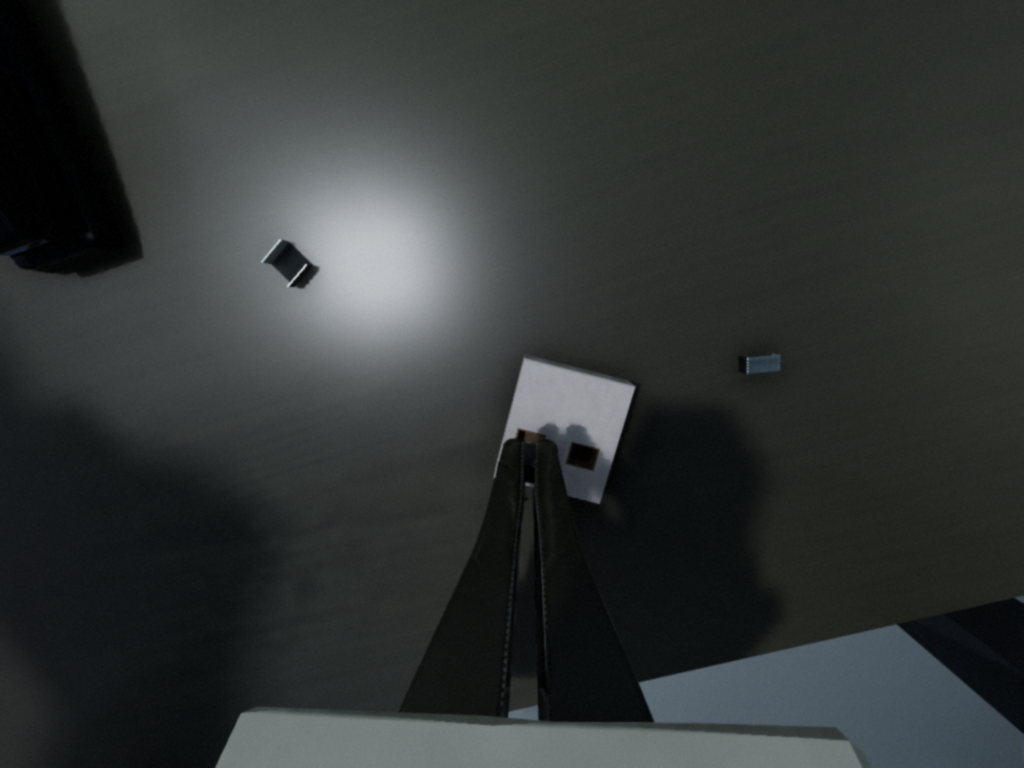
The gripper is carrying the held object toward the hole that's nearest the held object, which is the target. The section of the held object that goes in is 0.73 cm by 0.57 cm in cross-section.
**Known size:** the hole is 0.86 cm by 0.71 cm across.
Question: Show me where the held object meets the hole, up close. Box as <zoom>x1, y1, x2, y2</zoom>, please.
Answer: <zoom>480, 380, 580, 480</zoom>
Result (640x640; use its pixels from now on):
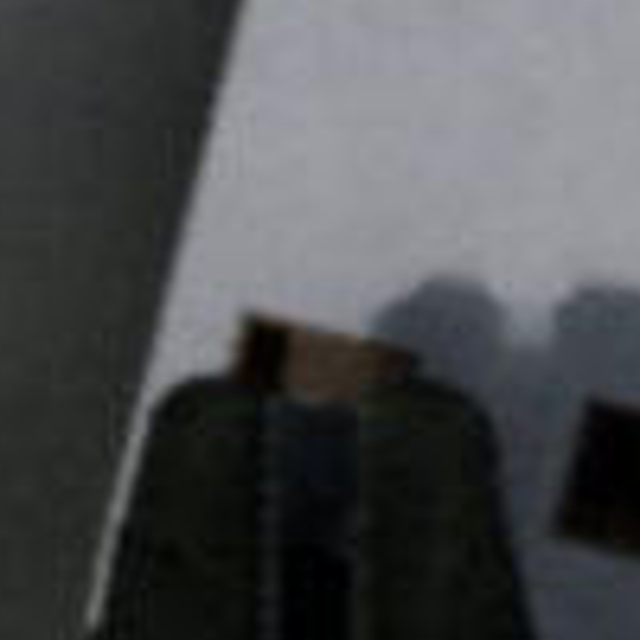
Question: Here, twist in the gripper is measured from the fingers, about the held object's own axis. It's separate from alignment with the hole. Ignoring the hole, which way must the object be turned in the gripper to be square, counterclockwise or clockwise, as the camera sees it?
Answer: It must be turned counterclockwise in the gripper.
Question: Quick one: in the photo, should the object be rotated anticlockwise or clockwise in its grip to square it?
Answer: It should be rotated anticlockwise in its grip.
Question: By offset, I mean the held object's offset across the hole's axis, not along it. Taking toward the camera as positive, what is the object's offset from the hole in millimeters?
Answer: 3 mm
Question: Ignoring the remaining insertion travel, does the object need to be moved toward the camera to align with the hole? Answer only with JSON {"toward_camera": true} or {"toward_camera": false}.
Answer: {"toward_camera": false}
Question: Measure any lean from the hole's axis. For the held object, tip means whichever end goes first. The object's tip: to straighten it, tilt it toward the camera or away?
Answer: Away, by 15°.
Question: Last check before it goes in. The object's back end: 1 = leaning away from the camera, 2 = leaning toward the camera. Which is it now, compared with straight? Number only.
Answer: 1
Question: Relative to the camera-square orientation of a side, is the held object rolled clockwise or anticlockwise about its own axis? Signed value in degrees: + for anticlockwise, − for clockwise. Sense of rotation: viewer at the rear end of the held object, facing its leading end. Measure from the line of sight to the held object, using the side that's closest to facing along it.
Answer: -12
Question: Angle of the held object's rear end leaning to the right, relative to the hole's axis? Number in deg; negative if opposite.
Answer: -1
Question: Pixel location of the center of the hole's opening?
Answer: (314, 402)
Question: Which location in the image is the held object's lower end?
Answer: (316, 449)
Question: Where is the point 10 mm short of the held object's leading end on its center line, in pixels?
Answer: (314, 574)
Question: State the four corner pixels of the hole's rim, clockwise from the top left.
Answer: (251, 320), (409, 360), (375, 483), (219, 444)
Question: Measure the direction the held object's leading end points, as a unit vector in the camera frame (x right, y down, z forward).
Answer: [0.04, -0.42, 0.91]
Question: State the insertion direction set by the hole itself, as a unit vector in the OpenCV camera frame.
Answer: [0.04, -0.17, 0.98]
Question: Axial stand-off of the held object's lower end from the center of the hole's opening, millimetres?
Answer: 18 mm
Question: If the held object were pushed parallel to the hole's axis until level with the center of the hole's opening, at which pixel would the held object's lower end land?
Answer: (316, 343)
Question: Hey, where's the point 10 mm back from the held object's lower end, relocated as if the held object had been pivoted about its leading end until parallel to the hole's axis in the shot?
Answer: (317, 521)
